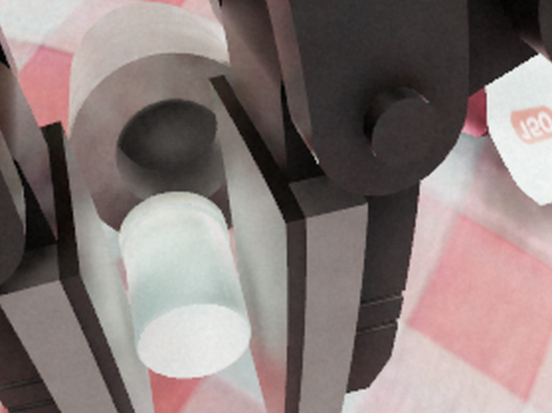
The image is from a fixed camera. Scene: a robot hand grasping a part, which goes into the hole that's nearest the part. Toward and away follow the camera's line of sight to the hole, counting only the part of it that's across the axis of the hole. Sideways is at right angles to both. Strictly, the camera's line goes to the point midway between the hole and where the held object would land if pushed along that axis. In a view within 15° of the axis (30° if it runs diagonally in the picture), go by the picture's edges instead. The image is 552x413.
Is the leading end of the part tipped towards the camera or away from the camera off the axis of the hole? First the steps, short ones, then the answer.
If it were straight, the part would be seen about 33° from end-on
It's seen about 42° from end-on
Its tail end leans 42 - 33 = 9° away from the camera, so its leading end points towards the camera
So: towards

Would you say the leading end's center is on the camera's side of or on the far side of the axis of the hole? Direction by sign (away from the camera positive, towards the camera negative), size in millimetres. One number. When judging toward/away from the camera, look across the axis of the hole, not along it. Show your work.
Leading end at (173, 234), hole at (175, 155)
Gap along the axis ≈ 4.0 mm
Pushed straight in, it lands at (170, 219)
Its miss has a component of 61.3 px away from the camera
Scale that way ≈ 6.49 px/mm
Offset = 61.3 / 6.49 = 9.4 mm
So: 9.4

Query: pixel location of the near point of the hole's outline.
(160, 100)

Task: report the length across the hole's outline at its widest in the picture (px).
118 px

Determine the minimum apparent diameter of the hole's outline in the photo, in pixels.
108 px

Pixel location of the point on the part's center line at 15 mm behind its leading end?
(189, 319)

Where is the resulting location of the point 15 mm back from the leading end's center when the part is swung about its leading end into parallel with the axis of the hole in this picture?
(185, 304)
